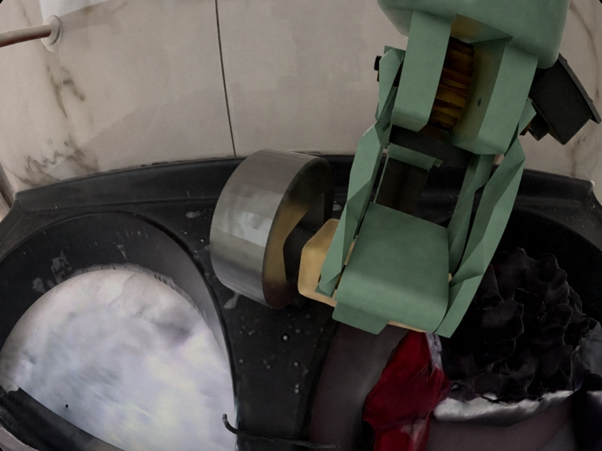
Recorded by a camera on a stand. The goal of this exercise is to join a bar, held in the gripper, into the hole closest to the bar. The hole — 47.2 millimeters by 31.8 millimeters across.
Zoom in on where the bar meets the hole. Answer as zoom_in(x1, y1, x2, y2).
zoom_in(190, 160, 410, 380)
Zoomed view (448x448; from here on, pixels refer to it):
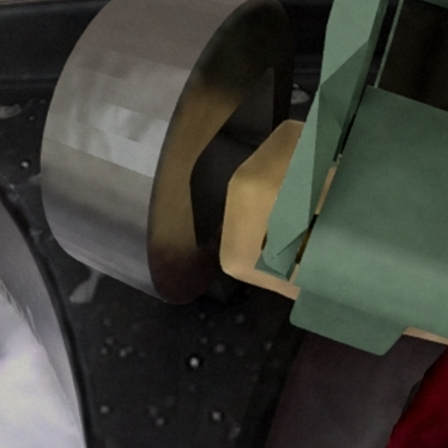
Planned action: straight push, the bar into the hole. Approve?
Not yet. Swing the bar's back end 2 degrees toward the bottom of the picture and 2 degrees nearer to the camera, pivoting on its leading end. Twist it 19 degrees anticlockwise, as seen from its back end. Shift the bar 7 mm toward the top of the picture and 7 mm nearer to the camera. Then guide it straight in.
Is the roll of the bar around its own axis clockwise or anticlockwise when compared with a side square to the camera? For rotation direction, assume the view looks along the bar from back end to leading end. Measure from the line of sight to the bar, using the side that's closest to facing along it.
Anticlockwise
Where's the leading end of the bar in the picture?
(251, 187)
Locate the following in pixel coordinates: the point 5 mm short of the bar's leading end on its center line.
(268, 192)
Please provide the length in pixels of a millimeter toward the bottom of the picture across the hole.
3.9
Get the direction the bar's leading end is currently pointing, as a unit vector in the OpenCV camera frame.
[-0.92, -0.25, 0.32]
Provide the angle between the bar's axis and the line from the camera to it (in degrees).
76 degrees
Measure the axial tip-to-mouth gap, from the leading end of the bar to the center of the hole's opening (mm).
4 mm
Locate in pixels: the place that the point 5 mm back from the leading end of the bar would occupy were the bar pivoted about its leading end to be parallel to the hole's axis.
(268, 192)
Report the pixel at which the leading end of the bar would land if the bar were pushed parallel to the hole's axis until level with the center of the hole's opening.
(237, 182)
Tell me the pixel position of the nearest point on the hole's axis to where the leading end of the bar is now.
(251, 160)
